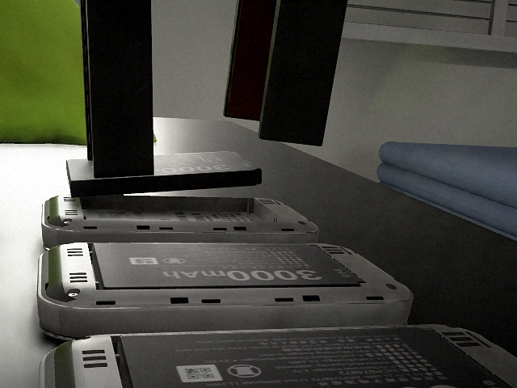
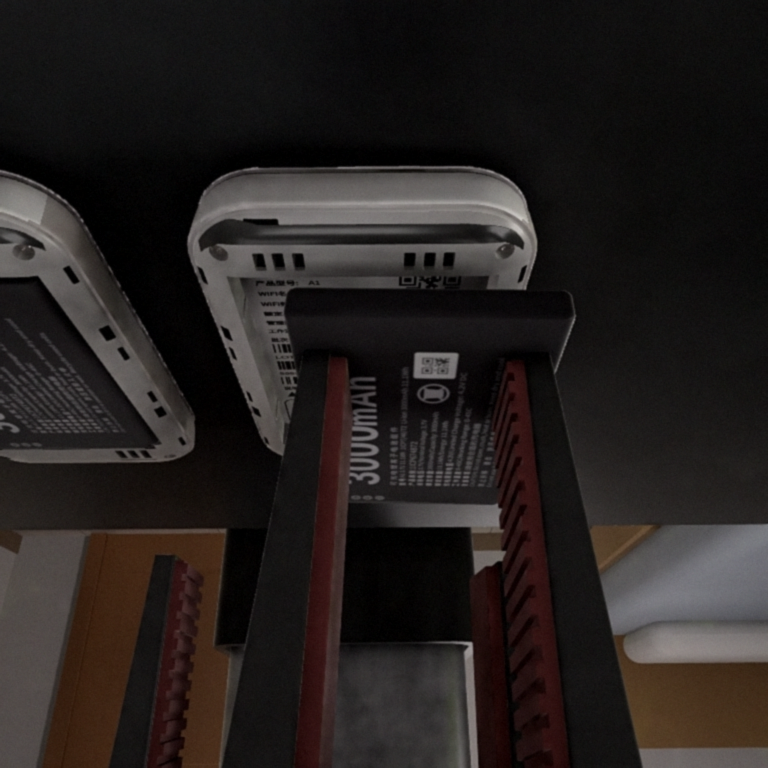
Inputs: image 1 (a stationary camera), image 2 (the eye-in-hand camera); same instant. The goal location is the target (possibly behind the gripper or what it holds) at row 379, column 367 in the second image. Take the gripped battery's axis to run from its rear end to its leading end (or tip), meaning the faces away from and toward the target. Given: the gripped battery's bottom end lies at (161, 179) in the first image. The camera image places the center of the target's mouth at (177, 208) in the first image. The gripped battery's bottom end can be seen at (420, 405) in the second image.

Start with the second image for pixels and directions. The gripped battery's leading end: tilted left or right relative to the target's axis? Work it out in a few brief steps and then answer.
Leading end at (420, 405)
10 mm back along its center line: (420, 445)
If it were straight, that would be at (421, 447)
The difference has a component of 1.4 px left
At about 4.75 px/mm, that's 1.4 / 4.75 = 0.3 mm
Its rear end leans asin(0.3 / 10) = 2° that way, so its leading end points right
Final answer: right
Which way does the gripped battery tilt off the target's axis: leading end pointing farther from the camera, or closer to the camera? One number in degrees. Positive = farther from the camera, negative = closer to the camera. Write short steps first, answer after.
If it were straight, the gripped battery would be seen about 63° from end-on
It's seen about 58° from end-on
Its rear end leans 63 - 58 = 5° closer to the camera, so its leading end points farther from the camera
Final answer: 5
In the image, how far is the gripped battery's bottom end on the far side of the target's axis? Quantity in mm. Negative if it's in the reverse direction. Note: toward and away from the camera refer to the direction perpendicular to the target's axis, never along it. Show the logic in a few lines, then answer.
The second image: leading end at (420, 405), target at (367, 379)
The first image: leading end at (161, 179), target at (177, 208)
Let g be the gap along the axis, d the offset away from the second image's camera, and s the offset to the right in the second image
s ≈ 11.8 mm
In the second image it looks 5.6 mm out along the axis: 0.87 g + 0.49 d - 0.02 s = 5.6
In the first image it looks -7.6 mm across the axis (right is positive): 0.98 d - 0.19 s = -7.6
Solving: g = 9.8 mm, d = -5.5 mm
Final answer: -5.5
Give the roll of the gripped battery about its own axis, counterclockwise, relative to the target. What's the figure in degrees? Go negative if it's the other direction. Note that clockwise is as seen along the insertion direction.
1
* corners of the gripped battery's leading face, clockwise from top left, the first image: (66, 173), (234, 164), (264, 186), (71, 198)
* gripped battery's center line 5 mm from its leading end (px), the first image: (161, 168)
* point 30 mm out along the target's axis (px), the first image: (181, 135)
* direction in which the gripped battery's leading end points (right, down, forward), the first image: [0.00, 0.97, 0.23]
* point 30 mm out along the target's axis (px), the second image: (367, 503)
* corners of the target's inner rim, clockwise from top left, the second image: (223, 273), (501, 272), (458, 446), (282, 447)
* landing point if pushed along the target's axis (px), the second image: (418, 366)
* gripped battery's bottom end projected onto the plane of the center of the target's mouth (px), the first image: (160, 202)
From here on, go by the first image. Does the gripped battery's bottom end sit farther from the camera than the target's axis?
yes
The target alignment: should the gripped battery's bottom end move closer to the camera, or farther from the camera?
closer
